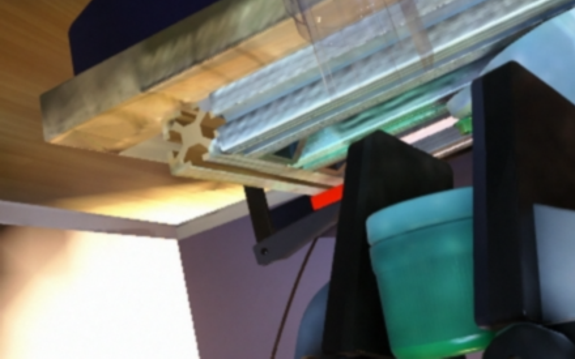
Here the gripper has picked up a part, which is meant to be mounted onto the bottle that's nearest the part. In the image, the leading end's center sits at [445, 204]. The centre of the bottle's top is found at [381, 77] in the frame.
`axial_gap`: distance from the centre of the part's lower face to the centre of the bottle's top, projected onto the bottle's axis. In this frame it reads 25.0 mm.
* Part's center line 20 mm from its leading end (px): [475, 339]
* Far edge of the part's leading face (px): [448, 215]
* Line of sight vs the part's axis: 81°
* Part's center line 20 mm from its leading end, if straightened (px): [492, 334]
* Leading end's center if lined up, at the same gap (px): [428, 212]
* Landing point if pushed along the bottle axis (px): [396, 67]
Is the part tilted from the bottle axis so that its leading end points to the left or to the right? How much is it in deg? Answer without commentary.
Right, 8°
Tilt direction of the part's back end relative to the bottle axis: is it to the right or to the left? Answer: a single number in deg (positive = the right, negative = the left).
-8
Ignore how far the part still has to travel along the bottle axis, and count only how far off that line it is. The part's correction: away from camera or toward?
Away from the camera.
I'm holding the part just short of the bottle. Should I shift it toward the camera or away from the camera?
I should shift it away from the camera.
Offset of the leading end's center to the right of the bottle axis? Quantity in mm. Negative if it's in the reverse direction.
+3
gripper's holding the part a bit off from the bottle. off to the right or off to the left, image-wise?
to the right
